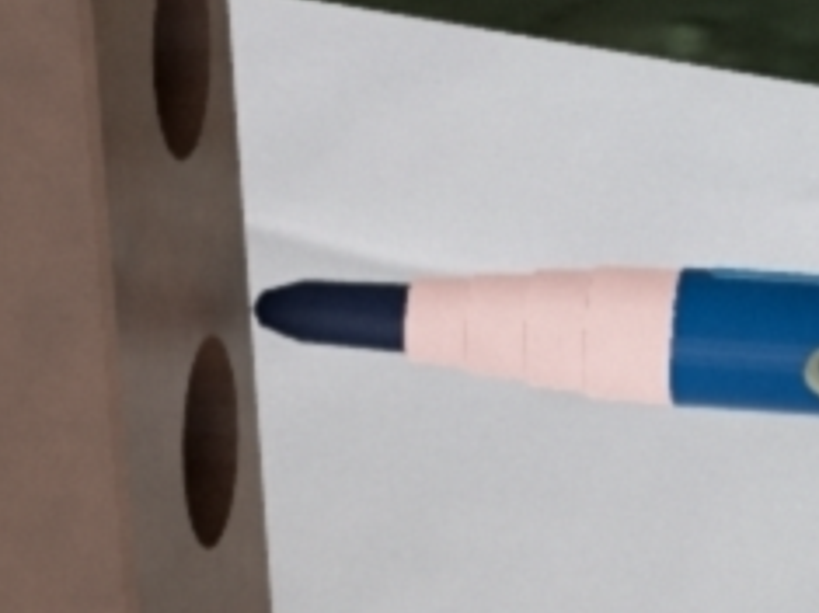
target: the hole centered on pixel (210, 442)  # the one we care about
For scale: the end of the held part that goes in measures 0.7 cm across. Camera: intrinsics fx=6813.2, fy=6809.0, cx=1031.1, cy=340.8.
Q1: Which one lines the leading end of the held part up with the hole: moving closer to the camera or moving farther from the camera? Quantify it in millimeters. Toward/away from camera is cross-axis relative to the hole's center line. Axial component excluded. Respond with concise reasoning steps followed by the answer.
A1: Leading end at (252, 307), hole at (210, 442)
Gap along the axis ≈ 1.1 mm
Pushed straight in, it lands at (231, 307)
Its miss has a component of 18.5 px farther from the camera
Scale that way ≈ 5.2 px/mm
Offset = 18.5 / 5.2 = 3.6 mm
Final answer: closer, 3.6 mm
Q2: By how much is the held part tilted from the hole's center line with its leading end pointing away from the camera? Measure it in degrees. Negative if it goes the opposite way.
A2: -5
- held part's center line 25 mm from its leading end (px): (750, 342)
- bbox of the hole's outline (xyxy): [182, 334, 238, 549]
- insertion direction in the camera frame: [-0.99, -0.01, 0.14]
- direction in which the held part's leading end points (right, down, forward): [-1.00, -0.07, 0.05]
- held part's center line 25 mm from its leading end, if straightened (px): (744, 314)
